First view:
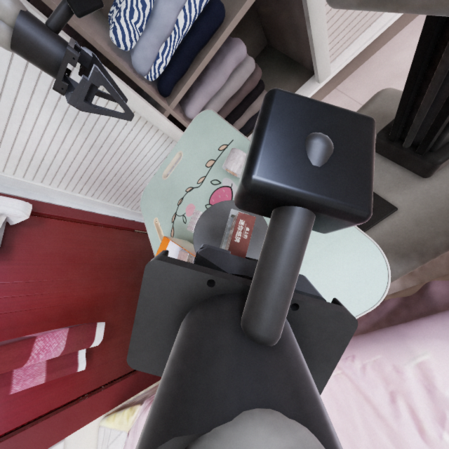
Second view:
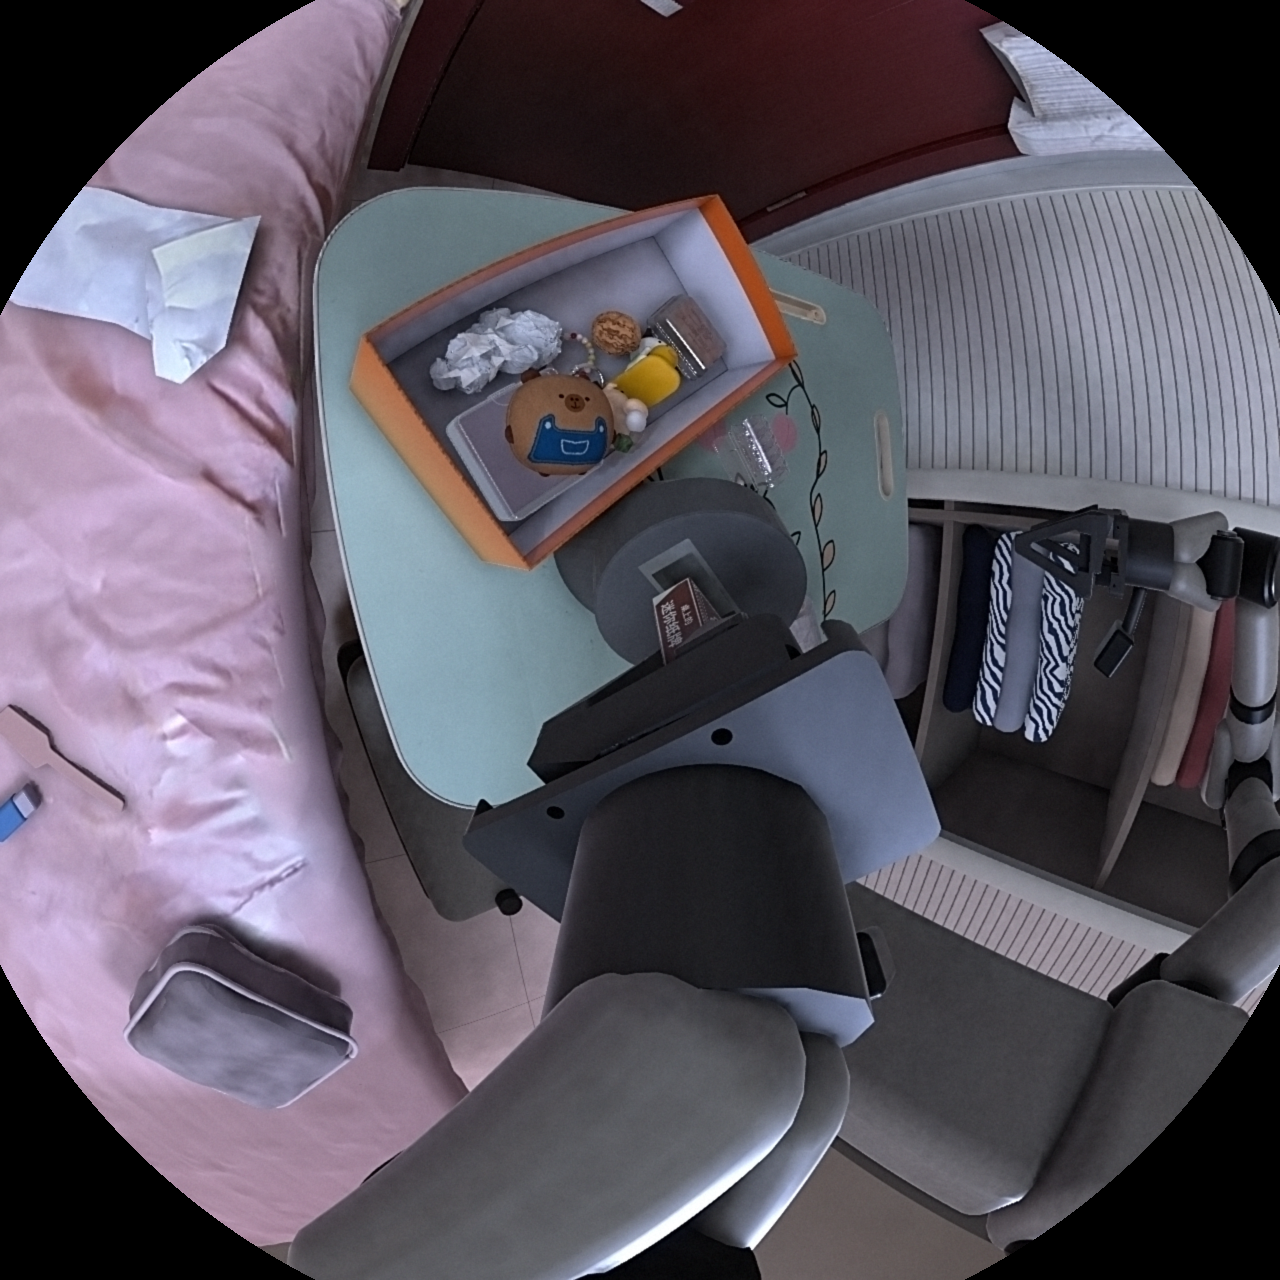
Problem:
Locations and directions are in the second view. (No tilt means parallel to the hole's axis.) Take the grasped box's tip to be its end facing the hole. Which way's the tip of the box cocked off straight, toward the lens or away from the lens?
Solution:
Away

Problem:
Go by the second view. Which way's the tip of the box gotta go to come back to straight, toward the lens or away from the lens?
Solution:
Toward

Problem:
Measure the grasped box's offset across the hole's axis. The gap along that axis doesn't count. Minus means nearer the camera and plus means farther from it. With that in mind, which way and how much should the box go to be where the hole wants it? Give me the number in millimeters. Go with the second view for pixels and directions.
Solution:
+6.5 mm

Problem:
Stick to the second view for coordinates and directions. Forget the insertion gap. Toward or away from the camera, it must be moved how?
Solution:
Away from the camera

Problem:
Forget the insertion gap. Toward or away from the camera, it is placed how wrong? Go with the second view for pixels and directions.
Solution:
Too much toward the camera

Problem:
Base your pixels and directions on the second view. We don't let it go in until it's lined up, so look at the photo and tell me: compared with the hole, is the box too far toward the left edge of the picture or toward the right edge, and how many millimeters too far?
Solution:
Toward the left edge, 2.6 mm

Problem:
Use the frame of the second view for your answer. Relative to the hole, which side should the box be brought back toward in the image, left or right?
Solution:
Right
